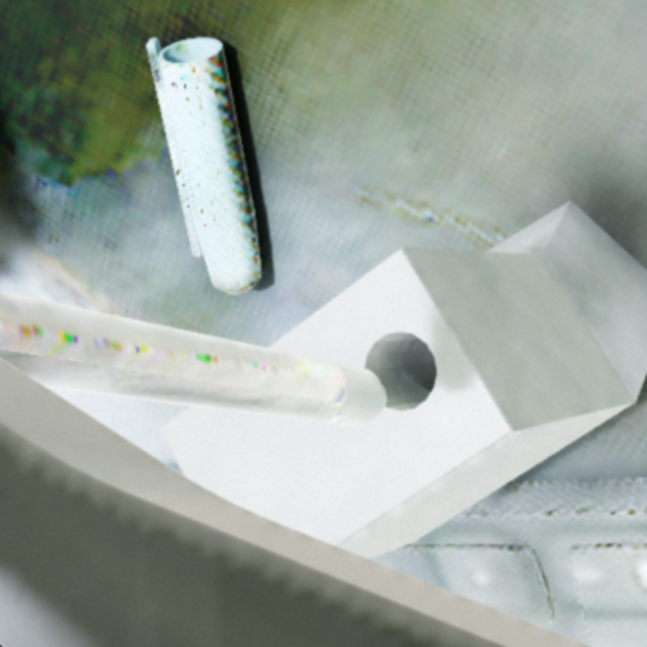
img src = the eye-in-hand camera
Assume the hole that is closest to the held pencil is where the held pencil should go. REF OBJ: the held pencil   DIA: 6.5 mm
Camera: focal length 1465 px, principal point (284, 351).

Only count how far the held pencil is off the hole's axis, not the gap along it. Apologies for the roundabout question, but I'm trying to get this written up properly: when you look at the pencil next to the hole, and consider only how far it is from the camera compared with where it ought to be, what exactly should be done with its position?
Move it farther from the camera

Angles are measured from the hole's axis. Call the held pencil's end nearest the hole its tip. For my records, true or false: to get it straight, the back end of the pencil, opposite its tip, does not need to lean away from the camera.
False

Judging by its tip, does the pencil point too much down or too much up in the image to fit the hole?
down

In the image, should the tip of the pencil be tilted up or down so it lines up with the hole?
up

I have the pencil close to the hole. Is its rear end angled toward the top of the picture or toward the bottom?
Top

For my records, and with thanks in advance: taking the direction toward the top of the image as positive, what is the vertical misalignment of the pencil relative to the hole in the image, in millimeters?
-2.8 mm
